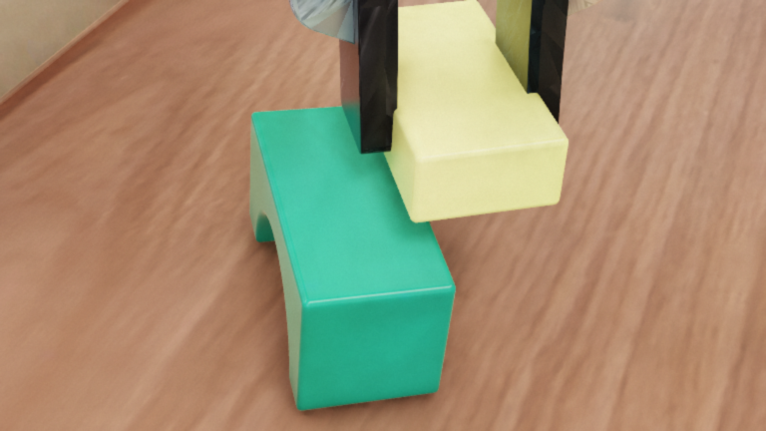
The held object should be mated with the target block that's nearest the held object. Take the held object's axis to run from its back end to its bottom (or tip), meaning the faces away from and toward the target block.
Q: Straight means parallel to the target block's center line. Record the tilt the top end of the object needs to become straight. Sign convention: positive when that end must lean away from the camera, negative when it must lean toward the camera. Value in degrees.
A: -4°
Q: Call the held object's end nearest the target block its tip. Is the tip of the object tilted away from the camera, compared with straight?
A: No
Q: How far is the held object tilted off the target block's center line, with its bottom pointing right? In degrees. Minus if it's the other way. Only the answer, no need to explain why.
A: 5
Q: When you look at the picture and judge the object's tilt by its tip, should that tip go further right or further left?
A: The tip should go further left.
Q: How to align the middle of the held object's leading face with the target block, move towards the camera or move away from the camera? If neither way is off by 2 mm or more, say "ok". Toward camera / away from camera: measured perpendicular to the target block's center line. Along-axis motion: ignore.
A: towards
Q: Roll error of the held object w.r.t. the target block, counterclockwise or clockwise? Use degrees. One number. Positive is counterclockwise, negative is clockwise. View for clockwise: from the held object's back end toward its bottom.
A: -1
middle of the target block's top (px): (345, 191)
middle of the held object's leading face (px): (445, 132)
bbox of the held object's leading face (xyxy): [348, 57, 561, 226]
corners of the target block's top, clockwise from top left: (250, 109), (383, 100), (457, 288), (299, 304)
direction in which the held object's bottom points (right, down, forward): [0.00, 0.81, 0.58]
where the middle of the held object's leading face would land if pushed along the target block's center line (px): (442, 153)
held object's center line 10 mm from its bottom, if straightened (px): (451, 92)
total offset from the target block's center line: 2.46 cm
